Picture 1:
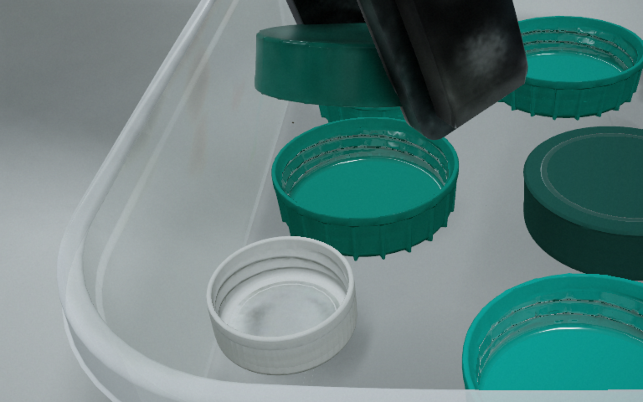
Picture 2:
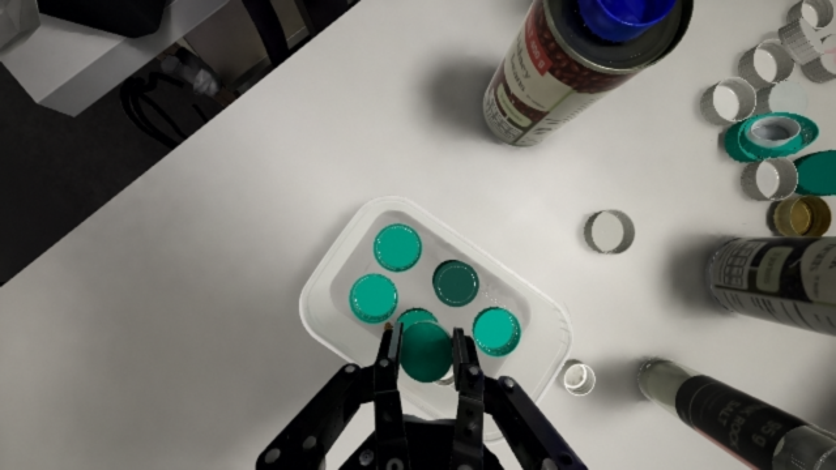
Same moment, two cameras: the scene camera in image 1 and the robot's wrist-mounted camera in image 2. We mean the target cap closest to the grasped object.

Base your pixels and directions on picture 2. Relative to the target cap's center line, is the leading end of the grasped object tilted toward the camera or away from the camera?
away
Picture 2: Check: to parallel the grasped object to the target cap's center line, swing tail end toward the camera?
no
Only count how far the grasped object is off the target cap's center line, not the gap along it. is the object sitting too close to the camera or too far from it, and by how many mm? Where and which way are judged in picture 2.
too far from the camera, 3.9 mm
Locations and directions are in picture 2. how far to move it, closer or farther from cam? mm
closer, 3.9 mm
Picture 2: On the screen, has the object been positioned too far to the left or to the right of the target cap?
It has been positioned too far to the right.
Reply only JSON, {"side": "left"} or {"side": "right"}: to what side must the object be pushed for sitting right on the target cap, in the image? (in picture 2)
{"side": "left"}
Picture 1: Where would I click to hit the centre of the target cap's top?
(364, 161)
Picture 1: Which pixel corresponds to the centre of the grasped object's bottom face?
(362, 87)
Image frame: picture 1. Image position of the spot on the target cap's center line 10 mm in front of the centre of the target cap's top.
(361, 122)
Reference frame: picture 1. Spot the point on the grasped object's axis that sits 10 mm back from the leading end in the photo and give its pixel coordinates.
(364, 34)
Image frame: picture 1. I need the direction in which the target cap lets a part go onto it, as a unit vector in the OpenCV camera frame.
[0.09, 0.81, 0.58]
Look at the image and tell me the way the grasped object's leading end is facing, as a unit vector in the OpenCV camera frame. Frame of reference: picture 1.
[-0.01, 0.95, 0.31]
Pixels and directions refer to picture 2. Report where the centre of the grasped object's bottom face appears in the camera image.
(427, 349)
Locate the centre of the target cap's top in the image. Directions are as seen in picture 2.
(416, 334)
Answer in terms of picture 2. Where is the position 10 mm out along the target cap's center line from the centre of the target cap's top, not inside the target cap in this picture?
(417, 338)
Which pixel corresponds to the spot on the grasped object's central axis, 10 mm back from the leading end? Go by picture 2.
(425, 351)
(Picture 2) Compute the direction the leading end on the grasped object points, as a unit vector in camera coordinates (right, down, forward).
[0.19, 0.24, 0.95]
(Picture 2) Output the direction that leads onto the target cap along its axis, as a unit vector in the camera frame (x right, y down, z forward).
[-0.04, 0.01, 1.00]
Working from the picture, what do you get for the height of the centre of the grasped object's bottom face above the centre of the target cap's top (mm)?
22.3 mm
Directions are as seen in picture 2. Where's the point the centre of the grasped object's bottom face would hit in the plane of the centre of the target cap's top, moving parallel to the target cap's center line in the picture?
(425, 337)
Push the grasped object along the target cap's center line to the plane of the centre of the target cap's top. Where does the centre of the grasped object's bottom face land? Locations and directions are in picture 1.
(369, 181)
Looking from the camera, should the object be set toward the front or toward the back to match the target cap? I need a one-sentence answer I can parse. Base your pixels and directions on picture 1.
It should be set toward the back.
